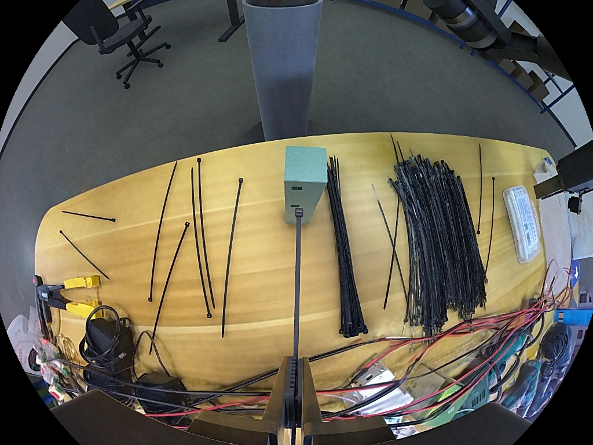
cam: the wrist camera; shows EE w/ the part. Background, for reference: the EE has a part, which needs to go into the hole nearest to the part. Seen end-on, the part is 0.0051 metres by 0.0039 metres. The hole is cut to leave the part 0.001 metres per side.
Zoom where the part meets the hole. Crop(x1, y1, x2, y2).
crop(250, 160, 350, 260)
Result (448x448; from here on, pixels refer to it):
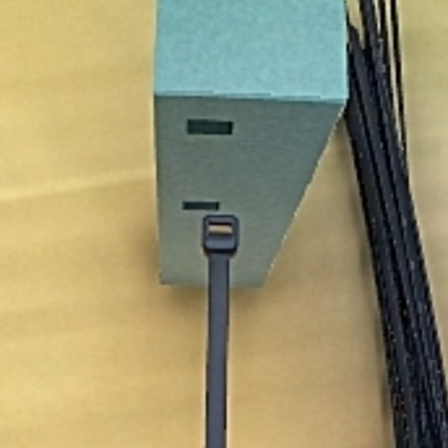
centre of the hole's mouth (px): [209, 127]
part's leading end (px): [220, 218]
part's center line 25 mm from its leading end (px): [216, 391]
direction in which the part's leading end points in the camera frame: [0.02, -0.95, 0.32]
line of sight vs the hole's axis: 68 degrees
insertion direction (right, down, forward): [0.03, -0.98, 0.22]
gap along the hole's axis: 15 mm
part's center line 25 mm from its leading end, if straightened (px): [215, 394]
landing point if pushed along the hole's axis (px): [222, 118]
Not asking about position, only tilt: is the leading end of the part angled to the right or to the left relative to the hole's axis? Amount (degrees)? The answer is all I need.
0 degrees
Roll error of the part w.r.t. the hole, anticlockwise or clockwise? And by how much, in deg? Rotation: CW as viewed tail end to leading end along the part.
Hard to tell from this view: probably between 25 degrees clockwise and 9 degrees anticlockwise. A closer look or another angle would help.
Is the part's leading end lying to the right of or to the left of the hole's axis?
right
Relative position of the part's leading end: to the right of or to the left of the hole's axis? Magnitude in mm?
right, 2 mm
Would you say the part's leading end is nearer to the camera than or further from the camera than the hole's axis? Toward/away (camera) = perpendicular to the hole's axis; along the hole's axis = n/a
nearer
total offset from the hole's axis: 4 mm
